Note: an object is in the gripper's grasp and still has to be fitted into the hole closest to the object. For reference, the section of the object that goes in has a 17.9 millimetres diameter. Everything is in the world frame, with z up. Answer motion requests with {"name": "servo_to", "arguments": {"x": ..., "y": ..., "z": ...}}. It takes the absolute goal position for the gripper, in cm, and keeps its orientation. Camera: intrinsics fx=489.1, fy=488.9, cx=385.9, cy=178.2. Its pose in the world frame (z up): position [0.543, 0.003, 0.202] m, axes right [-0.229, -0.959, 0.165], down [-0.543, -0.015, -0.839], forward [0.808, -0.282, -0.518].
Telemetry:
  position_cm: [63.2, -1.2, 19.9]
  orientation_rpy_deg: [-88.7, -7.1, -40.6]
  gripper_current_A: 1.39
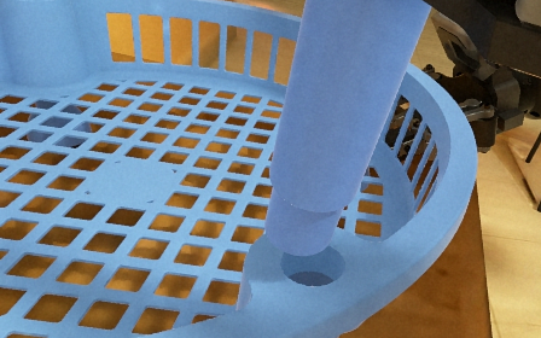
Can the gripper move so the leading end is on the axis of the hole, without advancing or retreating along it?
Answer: {"name": "servo_to", "arguments": {"x": 63.7, "y": -1.8, "z": 19.9}}
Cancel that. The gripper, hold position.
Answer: {"name": "servo_to", "arguments": {"x": 63.2, "y": -1.2, "z": 19.9}}
